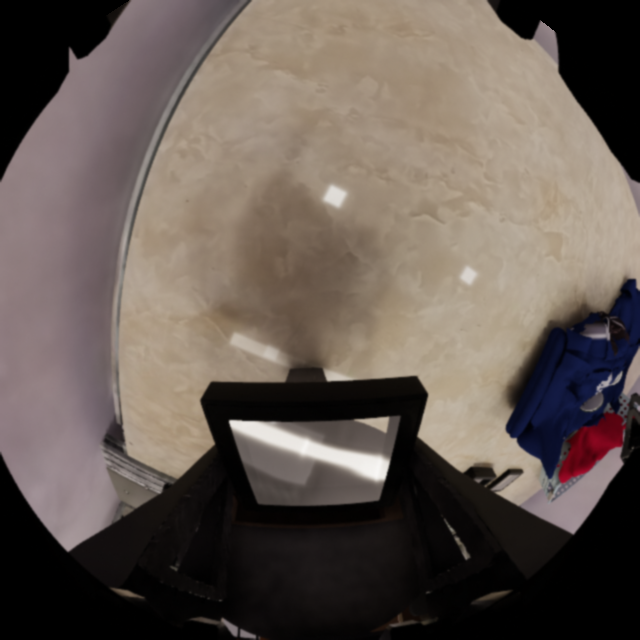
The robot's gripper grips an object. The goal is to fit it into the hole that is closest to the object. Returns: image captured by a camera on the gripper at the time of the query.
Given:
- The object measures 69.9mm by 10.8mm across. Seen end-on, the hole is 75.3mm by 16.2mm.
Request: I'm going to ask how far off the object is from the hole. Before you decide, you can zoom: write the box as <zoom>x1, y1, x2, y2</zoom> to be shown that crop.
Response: <zoom>170, 270, 540, 640</zoom>
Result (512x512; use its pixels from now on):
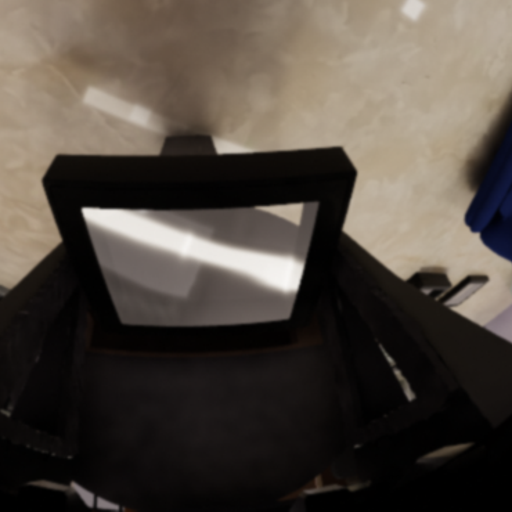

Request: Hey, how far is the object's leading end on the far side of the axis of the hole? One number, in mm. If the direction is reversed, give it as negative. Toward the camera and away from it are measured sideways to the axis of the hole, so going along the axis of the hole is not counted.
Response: 1.3

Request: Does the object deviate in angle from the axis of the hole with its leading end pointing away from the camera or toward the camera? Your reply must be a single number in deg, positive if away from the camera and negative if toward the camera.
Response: -5.4

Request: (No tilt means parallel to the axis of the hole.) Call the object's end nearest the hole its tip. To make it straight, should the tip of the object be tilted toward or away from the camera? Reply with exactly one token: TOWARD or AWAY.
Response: AWAY

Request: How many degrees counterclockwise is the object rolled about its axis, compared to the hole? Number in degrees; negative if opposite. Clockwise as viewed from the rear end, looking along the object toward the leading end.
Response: -0.3
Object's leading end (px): (205, 323)
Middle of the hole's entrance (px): (187, 332)
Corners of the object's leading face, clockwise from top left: (107, 308), (302, 303), (309, 327), (103, 333)
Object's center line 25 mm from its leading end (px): (203, 285)
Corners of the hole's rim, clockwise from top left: (86, 308), (290, 305), (298, 343), (79, 345)
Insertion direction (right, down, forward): [0.02, 0.90, 0.43]
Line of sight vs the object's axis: 28.6 deg
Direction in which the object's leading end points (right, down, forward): [0.02, 0.94, 0.35]
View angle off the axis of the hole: 22.2 deg
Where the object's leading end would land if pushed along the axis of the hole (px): (206, 327)
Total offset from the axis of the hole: 6.8 mm
